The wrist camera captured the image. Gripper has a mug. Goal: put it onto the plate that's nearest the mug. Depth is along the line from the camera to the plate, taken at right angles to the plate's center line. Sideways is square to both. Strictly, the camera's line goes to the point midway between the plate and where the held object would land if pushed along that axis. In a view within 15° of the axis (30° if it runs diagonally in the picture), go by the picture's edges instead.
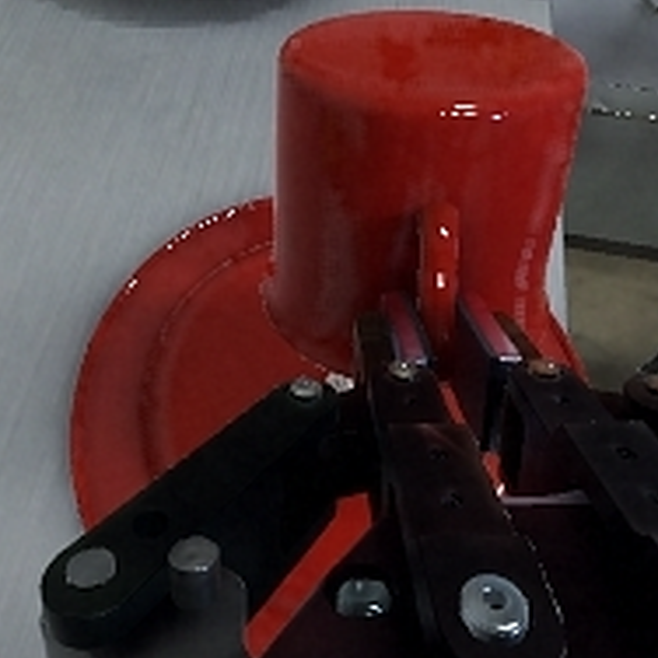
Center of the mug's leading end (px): [400, 294]
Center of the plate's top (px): [341, 392]
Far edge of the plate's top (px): [386, 270]
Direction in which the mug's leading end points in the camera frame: [0.00, 0.82, 0.57]

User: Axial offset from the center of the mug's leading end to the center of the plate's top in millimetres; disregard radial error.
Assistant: Can't tell exactly from this far: about 85 to 118 mm. A closer look would help.
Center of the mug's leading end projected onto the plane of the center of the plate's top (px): [358, 400]

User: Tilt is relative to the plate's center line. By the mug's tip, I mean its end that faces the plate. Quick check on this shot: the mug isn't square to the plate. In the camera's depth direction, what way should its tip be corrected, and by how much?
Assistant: Away from the camera, 23°

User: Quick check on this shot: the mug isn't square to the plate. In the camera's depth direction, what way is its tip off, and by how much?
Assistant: Toward the camera, 23°

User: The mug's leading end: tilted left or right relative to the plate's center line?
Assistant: Right

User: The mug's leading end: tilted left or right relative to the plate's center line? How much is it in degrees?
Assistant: 11° right
